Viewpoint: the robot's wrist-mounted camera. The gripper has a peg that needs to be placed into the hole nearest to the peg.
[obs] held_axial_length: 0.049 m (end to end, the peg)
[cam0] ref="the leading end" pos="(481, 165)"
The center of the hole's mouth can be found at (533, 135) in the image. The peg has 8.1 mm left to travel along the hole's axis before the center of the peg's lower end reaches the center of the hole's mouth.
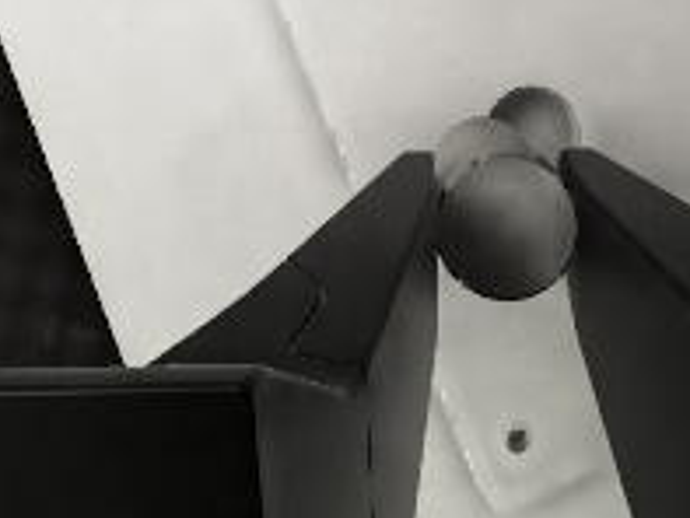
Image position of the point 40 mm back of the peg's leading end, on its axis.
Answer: (500, 211)
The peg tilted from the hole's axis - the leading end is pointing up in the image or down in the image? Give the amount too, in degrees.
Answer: up, 4 degrees
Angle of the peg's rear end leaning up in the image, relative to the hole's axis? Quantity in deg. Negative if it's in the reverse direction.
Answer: -4
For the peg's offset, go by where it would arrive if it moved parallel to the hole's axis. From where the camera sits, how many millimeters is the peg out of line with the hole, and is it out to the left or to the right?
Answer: 10 mm, to the left
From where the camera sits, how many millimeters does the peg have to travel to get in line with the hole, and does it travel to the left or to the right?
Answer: 10 mm, to the right
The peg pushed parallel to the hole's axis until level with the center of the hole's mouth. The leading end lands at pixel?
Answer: (475, 162)
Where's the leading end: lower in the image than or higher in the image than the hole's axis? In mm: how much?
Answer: lower, 5 mm
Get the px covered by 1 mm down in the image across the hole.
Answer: 5.7
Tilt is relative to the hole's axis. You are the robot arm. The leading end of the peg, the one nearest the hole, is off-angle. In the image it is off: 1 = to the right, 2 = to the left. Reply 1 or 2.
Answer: 1
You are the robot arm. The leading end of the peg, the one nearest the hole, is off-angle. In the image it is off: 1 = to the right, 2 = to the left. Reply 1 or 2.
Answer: 1
